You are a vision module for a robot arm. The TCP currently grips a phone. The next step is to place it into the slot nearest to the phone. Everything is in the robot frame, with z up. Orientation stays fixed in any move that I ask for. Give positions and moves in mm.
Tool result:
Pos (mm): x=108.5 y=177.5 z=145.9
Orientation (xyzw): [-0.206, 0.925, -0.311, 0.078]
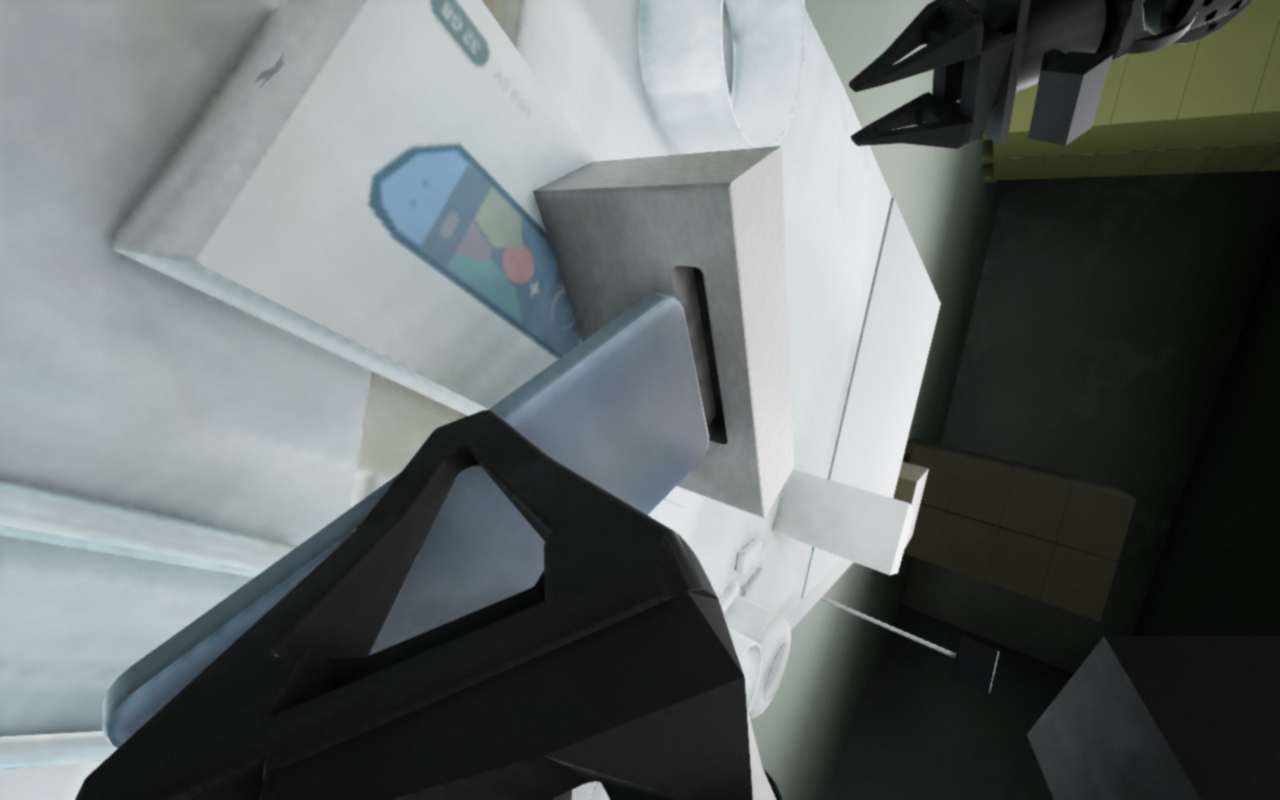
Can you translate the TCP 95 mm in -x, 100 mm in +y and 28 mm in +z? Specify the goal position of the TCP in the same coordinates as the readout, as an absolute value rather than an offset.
x=13.5 y=277.5 z=173.9
